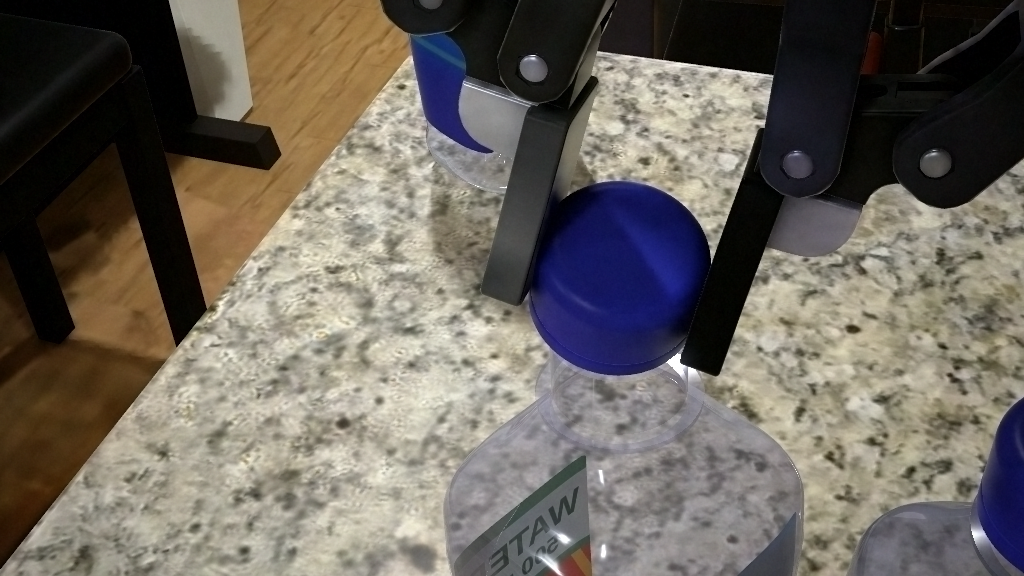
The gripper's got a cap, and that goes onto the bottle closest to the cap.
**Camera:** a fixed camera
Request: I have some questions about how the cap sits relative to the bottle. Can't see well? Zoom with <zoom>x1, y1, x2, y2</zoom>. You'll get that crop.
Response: <zoom>520, 180, 780, 440</zoom>
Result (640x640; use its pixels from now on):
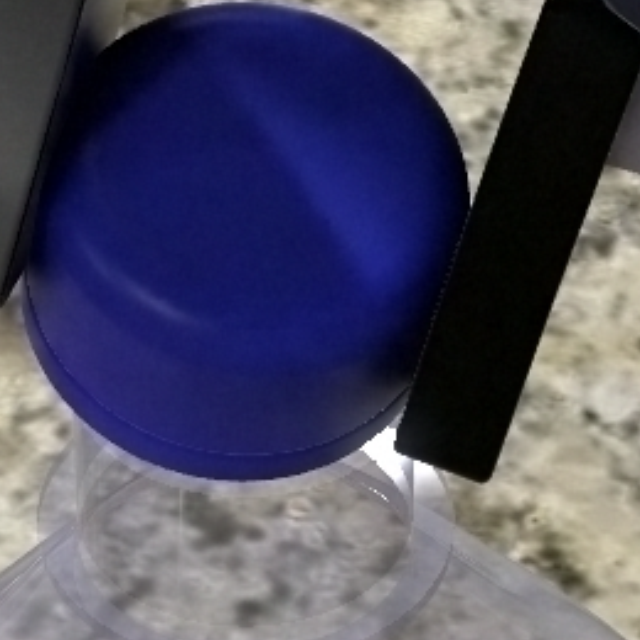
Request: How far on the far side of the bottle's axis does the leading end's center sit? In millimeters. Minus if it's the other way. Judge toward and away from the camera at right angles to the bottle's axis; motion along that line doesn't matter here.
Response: 1.1
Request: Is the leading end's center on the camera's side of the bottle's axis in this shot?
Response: No
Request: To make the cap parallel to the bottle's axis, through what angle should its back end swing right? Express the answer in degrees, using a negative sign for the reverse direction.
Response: -8
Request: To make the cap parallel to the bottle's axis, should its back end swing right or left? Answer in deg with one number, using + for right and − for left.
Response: -8
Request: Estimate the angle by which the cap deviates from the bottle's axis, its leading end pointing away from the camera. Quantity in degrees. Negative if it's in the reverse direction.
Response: 18
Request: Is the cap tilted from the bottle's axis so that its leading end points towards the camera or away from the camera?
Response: Away
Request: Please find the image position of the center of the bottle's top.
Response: x=243, y=375
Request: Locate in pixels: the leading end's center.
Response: x=228, y=297
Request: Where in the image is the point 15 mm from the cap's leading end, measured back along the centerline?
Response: x=256, y=187
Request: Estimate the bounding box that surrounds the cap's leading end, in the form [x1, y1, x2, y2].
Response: [19, 121, 434, 484]
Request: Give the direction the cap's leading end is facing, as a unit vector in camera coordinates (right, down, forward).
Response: [-0.07, 0.52, 0.85]
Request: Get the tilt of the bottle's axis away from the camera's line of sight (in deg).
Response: 47°
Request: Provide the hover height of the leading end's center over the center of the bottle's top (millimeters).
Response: 6.9 mm
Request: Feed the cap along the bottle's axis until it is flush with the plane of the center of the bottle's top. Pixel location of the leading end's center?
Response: x=228, y=366
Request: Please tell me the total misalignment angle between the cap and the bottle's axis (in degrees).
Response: 19°
